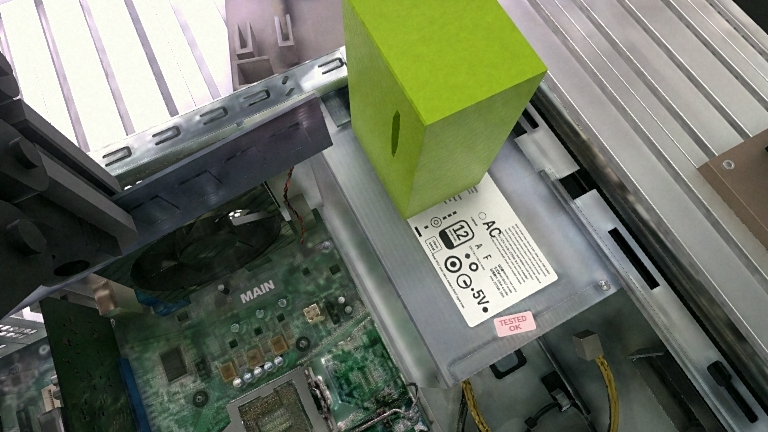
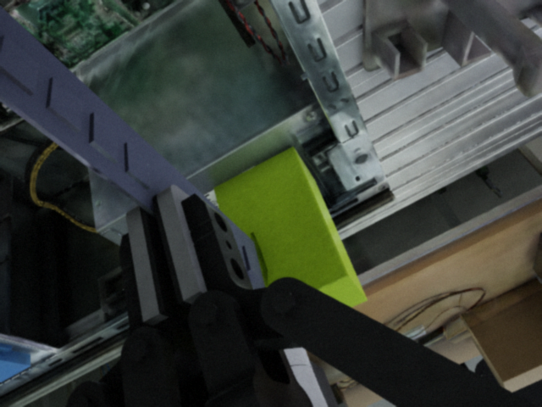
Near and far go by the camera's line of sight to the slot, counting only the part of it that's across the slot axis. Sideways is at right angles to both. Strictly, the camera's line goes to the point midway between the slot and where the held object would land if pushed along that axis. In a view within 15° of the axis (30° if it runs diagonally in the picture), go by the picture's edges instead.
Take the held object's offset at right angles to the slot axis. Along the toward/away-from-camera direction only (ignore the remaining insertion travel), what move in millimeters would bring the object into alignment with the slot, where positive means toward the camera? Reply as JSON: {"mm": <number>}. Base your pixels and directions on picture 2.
{"mm": -17.3}

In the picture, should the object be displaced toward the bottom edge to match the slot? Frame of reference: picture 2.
No

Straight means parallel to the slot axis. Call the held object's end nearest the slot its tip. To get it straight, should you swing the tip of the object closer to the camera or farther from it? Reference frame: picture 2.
farther

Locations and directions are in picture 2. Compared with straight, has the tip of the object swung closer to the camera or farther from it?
closer
